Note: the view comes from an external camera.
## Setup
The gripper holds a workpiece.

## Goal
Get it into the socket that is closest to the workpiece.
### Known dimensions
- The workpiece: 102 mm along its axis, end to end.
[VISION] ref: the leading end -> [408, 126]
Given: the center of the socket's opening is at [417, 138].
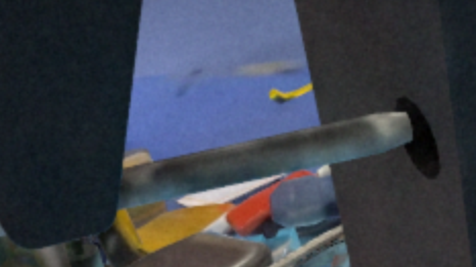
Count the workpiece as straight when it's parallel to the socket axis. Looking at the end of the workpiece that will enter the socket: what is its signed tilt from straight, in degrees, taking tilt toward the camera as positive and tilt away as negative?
9°
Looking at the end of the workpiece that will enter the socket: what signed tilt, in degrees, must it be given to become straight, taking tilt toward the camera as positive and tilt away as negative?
-9°
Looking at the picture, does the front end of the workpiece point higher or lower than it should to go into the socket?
lower
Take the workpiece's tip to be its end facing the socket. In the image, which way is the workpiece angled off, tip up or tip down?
Tip down
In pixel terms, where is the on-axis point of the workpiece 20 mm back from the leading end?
[240, 167]
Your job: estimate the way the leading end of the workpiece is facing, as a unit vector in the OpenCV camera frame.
[0.96, -0.25, 0.14]
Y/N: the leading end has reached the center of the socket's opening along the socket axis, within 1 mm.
yes
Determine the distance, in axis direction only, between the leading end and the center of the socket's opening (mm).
1 mm
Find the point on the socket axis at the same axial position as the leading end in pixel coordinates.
[410, 141]
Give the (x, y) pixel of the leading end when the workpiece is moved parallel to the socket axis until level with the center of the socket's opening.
[415, 122]
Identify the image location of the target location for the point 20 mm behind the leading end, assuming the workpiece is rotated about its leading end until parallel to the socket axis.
[253, 192]
